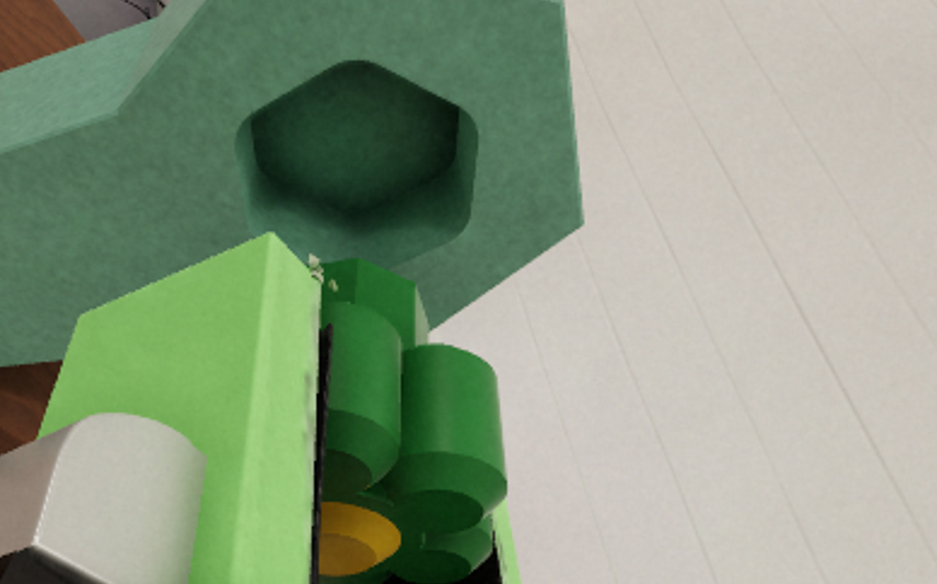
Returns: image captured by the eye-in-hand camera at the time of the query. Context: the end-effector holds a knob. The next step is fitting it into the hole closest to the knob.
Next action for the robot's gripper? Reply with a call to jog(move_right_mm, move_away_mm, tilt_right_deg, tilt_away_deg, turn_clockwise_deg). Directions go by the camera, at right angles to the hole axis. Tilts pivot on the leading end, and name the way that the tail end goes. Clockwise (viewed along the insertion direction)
jog(1.9, -0.4, 5, -3, 0)
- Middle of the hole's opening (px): [357, 182]
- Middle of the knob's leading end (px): [349, 313]
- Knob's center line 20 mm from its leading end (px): [338, 439]
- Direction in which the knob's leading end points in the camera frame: [0.06, -0.72, 0.69]
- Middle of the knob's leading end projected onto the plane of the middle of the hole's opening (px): [346, 184]
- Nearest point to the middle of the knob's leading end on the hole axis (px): [363, 310]
